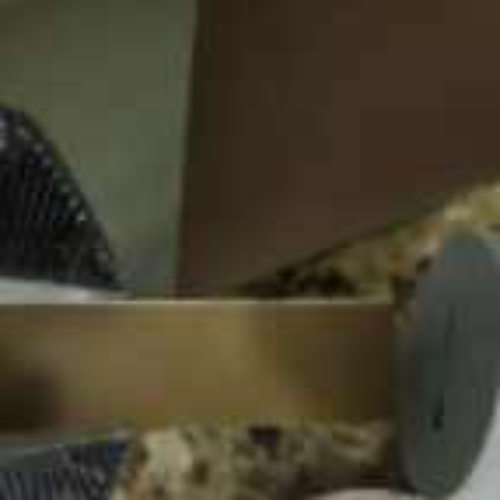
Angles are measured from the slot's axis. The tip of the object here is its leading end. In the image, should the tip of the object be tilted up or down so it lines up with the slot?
down
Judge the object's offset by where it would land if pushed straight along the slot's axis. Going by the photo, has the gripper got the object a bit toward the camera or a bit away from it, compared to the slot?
A bit away from the camera, 12.7 mm.
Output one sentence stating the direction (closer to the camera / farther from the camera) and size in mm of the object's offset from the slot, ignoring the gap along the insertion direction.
The object is 12.7 mm farther from the camera.
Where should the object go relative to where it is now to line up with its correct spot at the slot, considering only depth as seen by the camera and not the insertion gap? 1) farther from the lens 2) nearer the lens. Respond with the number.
2
